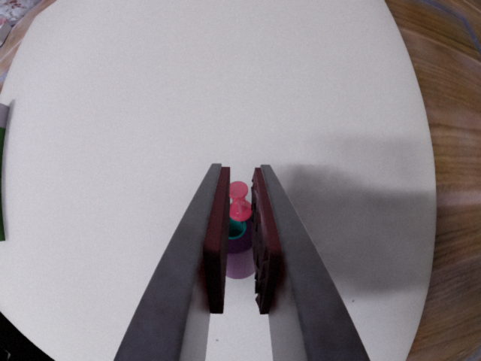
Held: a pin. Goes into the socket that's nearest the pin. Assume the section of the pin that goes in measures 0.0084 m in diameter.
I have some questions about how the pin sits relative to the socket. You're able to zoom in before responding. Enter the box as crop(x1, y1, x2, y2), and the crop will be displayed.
crop(200, 170, 300, 270)
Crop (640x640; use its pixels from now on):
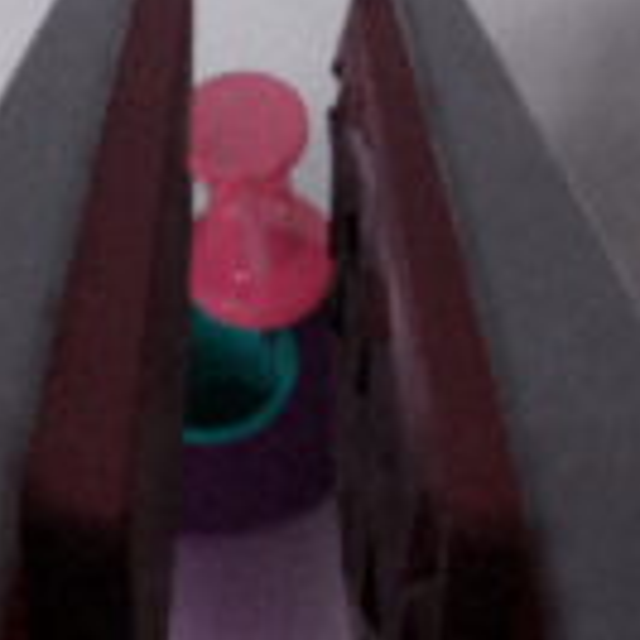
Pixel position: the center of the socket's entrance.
(209, 365)
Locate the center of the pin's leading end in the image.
(272, 357)
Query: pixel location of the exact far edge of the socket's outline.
(201, 305)
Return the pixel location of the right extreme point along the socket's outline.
(282, 355)
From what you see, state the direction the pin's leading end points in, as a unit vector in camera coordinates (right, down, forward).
[0.08, 0.67, 0.73]
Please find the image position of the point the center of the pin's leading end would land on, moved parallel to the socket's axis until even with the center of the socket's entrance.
(273, 367)
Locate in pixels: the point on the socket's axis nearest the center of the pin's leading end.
(207, 355)
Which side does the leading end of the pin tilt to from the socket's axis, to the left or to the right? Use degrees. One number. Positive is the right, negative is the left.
1.2
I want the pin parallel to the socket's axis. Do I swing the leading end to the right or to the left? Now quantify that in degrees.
left, 1.2 deg
